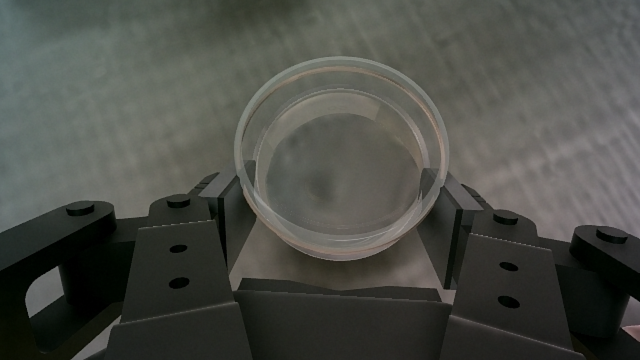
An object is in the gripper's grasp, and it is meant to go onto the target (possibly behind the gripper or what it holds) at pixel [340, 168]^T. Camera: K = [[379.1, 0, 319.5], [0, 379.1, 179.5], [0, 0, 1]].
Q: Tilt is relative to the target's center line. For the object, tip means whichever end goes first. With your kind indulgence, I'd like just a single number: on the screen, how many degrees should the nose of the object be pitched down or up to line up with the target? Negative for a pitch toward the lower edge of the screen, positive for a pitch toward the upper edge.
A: +15°
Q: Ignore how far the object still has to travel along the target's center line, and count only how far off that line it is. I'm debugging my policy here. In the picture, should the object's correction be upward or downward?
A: Downward
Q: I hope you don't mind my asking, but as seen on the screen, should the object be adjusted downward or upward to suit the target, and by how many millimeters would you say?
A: Downward, 3.8 mm
